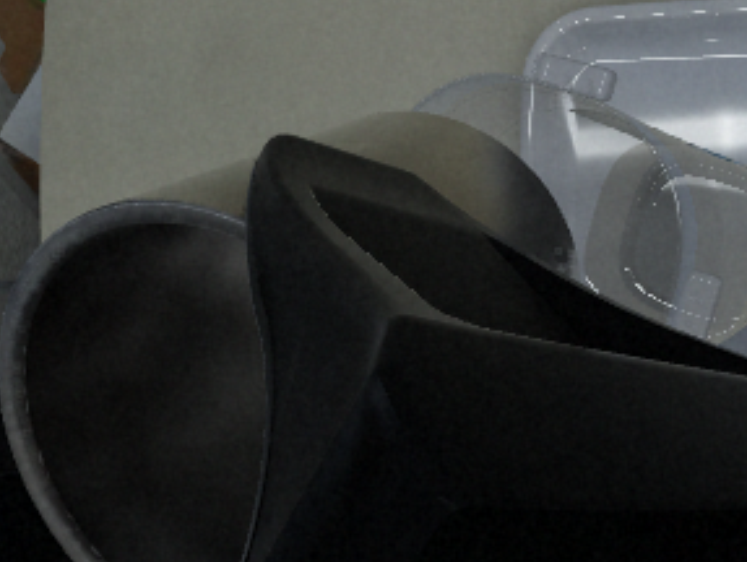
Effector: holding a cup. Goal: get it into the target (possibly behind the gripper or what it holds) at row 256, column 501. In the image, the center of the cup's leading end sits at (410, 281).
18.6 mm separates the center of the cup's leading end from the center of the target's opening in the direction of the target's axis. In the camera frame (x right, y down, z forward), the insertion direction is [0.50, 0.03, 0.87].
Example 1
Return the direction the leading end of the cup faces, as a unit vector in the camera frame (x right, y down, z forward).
[0.27, -0.21, 0.94]
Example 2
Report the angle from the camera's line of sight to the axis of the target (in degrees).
28°
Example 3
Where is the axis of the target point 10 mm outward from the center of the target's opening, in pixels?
(478, 258)
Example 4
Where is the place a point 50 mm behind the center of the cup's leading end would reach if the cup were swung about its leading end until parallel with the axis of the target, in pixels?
(232, 299)
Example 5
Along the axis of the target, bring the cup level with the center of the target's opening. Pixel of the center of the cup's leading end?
(458, 276)
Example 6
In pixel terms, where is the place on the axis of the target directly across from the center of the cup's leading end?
(456, 260)
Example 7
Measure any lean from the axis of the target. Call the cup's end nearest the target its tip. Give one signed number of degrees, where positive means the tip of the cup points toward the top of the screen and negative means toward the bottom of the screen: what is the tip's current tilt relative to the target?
15
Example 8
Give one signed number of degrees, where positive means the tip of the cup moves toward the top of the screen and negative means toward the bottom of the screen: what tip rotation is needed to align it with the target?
-15
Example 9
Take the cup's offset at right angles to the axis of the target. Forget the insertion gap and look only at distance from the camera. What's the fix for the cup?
Move it toward the camera.
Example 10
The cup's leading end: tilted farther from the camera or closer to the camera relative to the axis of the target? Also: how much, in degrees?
farther, 12°
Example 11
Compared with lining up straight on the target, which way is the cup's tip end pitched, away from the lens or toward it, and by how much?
Away from the lens, 12°
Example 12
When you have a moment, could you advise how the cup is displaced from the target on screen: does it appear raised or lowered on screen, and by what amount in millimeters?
Lowered, 3.5 mm
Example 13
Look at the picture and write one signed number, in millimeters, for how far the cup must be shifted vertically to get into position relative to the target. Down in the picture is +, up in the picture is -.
-3.5 mm
